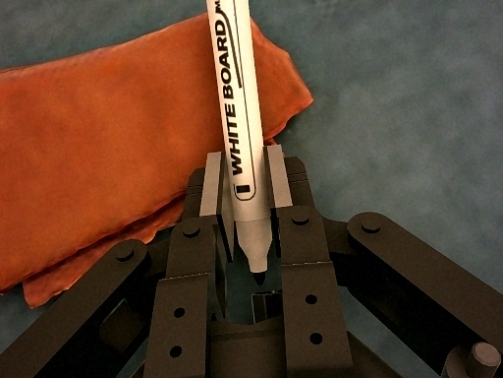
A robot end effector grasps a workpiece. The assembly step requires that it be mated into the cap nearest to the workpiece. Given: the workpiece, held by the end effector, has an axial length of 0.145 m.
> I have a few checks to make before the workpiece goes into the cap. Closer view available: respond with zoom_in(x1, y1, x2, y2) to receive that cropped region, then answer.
zoom_in(180, 210, 300, 330)
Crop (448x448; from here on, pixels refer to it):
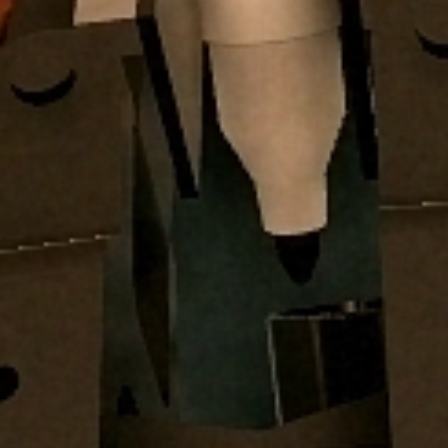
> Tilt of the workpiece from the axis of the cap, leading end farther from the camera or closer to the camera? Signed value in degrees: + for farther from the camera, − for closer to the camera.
16
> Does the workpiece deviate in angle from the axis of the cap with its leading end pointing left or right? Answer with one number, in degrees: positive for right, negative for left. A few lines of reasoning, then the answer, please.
Leading end at (301, 281)
20 mm back along its center line: (279, 90)
If it were straight, that would be at (278, 86)
The difference has a component of 1.3 px right
At about 9.72 px/mm, that's 1.3 / 9.72 = 0.1 mm
Its back end leans asin(0.1 / 20) = 0° that way
So: 0
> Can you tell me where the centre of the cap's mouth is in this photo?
(341, 307)
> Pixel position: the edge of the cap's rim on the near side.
(342, 312)
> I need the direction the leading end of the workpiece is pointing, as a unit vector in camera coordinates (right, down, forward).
[0.12, 0.99, 0.09]
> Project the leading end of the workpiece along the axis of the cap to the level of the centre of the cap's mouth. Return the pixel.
(304, 306)
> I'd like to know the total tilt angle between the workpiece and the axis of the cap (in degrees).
16°
